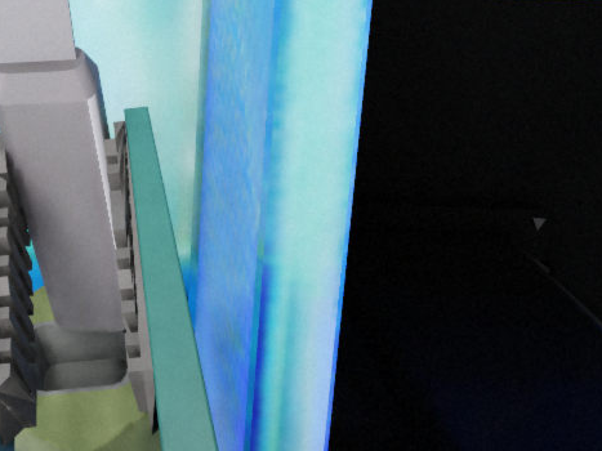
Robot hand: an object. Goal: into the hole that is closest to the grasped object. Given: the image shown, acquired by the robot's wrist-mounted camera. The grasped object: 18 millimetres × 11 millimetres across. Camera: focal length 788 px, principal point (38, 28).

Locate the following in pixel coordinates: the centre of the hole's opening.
(76, 354)
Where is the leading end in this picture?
(97, 314)
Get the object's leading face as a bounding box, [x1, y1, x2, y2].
[62, 296, 133, 334]
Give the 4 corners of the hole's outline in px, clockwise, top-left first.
(27, 326), (122, 317), (129, 383), (28, 393)
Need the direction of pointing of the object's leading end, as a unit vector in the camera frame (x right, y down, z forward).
[0.17, 0.77, 0.62]
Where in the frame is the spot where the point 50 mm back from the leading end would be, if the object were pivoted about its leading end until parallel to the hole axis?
(64, 186)
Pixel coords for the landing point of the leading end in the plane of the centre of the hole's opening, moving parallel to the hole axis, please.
(100, 323)
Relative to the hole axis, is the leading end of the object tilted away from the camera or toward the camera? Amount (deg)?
Toward, 5°
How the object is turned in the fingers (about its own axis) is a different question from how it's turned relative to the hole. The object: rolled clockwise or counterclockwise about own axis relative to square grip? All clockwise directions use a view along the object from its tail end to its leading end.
Clockwise
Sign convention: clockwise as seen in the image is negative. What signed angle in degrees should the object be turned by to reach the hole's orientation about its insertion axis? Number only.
7
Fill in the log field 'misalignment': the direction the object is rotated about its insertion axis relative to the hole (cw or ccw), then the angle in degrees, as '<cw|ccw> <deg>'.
cw 7
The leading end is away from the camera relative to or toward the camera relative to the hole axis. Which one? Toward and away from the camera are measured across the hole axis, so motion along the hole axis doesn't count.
Away
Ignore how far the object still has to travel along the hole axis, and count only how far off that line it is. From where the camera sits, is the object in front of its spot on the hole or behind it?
behind
